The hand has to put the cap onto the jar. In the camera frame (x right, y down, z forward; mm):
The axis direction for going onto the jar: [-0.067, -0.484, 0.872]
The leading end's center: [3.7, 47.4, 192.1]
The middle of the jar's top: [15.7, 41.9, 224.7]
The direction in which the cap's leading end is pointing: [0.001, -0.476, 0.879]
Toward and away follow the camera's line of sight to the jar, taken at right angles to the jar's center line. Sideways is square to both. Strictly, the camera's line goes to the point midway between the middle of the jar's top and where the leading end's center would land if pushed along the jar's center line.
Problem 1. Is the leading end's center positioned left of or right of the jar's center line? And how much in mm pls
Left, 12.3 mm
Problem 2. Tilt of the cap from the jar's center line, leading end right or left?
Right
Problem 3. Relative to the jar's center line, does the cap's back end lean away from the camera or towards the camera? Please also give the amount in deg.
Towards, 1.1°
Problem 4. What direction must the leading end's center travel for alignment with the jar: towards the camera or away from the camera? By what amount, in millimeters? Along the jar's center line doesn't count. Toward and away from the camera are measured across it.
Away, 12.9 mm
